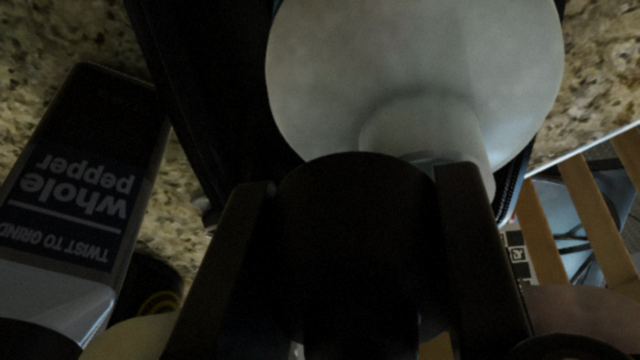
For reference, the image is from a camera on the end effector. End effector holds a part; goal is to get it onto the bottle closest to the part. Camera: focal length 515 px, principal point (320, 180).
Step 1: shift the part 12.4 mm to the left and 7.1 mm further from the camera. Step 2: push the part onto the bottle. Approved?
No. That move goes the wrong way. Move the part 12.4 mm to the right and 7.1 mm further from the camera. Then push it straight on.
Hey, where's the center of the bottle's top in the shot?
(427, 197)
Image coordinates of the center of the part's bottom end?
(356, 209)
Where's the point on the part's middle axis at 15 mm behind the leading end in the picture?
(358, 288)
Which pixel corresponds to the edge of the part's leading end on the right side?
(441, 202)
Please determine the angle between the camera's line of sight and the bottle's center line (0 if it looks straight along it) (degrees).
50
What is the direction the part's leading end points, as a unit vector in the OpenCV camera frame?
[0.03, -0.73, 0.69]
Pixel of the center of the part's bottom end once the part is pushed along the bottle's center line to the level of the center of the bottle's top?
(355, 177)
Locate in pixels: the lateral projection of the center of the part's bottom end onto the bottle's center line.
(432, 229)
